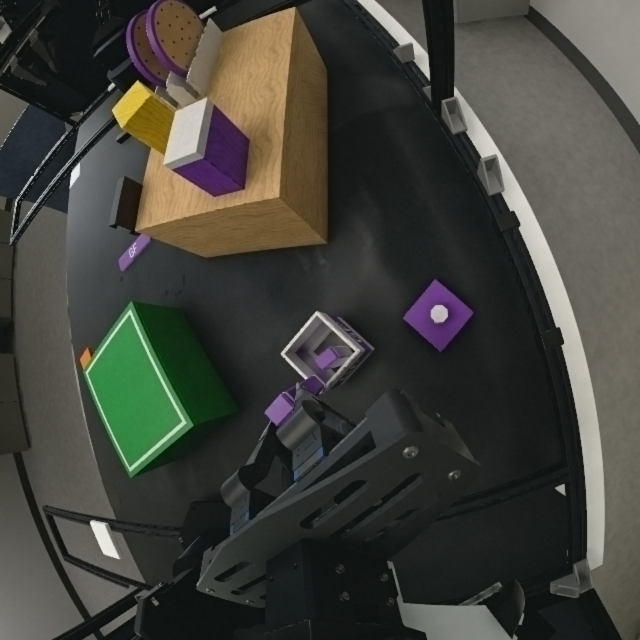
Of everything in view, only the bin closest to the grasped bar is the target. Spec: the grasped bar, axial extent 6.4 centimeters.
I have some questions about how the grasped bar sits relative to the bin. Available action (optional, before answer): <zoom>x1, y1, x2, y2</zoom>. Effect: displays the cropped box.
<zoom>210, 230, 450, 470</zoom>
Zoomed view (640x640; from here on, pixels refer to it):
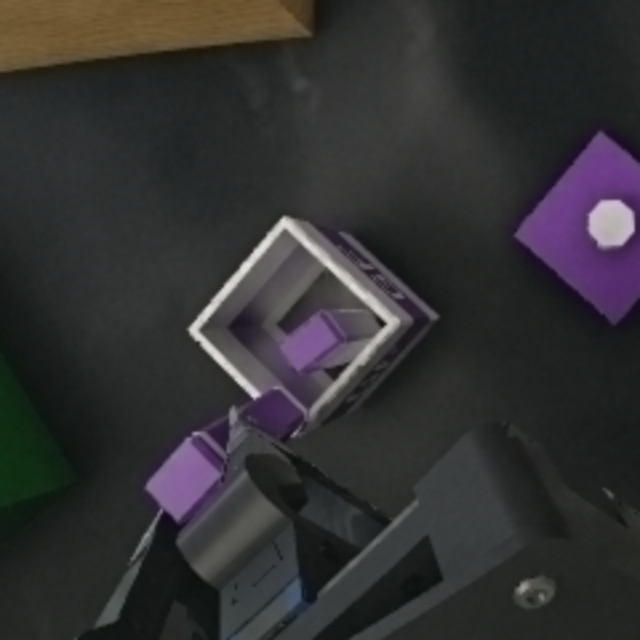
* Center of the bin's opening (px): (289, 327)
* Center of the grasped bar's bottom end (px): (277, 419)
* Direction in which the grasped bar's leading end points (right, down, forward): [0.31, -0.03, 0.95]
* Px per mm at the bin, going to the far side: 3.1
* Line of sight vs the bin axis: 19°
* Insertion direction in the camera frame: [0.31, 0.07, 0.95]
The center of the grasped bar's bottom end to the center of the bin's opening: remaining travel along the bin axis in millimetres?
Can't tell exactly from this far: probably 0 to 25 mm. A closer look would help.
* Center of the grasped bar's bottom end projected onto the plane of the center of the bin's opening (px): (292, 413)
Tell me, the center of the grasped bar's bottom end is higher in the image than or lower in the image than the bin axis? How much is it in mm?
26.4 mm lower
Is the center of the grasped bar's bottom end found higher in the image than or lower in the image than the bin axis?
Lower
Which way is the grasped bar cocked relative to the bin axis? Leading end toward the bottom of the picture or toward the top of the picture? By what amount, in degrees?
6° up
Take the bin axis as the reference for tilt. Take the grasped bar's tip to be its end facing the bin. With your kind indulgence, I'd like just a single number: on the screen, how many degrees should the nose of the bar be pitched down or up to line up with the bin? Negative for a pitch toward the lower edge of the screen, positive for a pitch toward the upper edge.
-6°
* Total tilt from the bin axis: 6°
